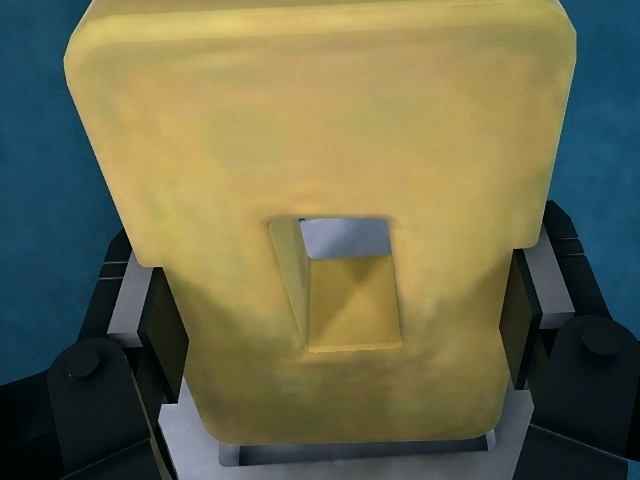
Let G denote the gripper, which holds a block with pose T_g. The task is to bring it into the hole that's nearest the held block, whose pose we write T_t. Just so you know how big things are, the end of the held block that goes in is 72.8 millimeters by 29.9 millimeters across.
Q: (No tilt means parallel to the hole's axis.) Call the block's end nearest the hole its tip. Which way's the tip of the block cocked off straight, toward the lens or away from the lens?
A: Toward
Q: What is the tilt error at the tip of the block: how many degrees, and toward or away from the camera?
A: 8.2° toward the camera
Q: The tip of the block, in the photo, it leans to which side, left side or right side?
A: left
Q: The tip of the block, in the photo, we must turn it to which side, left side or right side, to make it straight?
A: right
